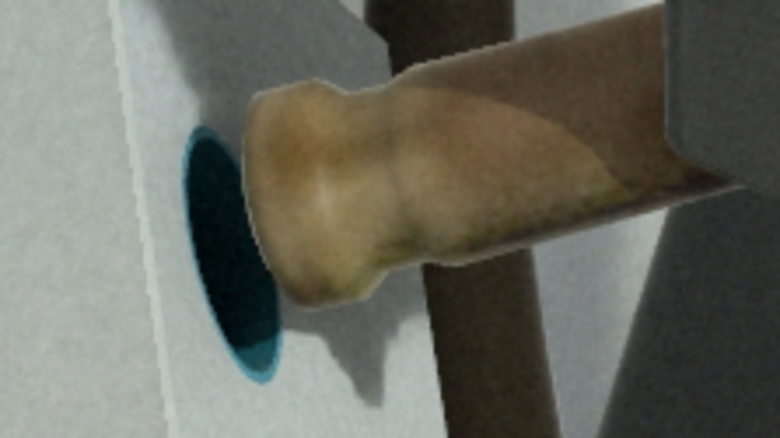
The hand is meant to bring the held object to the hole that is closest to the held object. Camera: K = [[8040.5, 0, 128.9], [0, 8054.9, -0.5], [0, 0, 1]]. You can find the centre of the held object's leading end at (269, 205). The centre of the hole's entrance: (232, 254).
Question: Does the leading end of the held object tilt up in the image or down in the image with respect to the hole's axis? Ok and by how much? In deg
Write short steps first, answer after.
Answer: Leading end at (269, 205)
20 mm back along its center line: (547, 132)
If it were straight, that would be at (546, 127)
The difference has a component of 5.4 px down in the image
At about 15.17 px/mm, that's 5.4 / 15.17 = 0.4 mm
Its rear end leans asin(0.4 / 20) = 1° that way, so its leading end points up in the image
Answer: up, 1°

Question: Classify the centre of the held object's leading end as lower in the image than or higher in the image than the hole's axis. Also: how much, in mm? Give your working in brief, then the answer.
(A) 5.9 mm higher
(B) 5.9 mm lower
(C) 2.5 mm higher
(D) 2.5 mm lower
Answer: Leading end at (269, 205), hole at (232, 254)
Gap along the axis ≈ 3.9 mm
Pushed straight in, it lands at (216, 220)
Its miss has a component of 37.1 px up in the image
Scale that way ≈ 14.94 px/mm
Offset = 37.1 / 14.94 = 2.5 mm
Answer: C

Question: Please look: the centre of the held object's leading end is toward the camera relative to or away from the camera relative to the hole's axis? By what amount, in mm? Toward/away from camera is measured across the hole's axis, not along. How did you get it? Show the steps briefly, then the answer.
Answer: Leading end at (269, 205), hole at (232, 254)
Gap along the axis ≈ 3.9 mm
Pushed straight in, it lands at (216, 220)
Its miss has a component of 6.7 px toward the camera
Scale that way ≈ 4.69 px/mm
Offset = 6.7 / 4.69 = 1.4 mm
Answer: toward, 1.4 mm
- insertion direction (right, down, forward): [-0.91, 0.27, 0.32]
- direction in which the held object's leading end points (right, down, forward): [-0.91, 0.25, 0.32]
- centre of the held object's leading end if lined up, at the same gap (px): (285, 239)
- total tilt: 1°
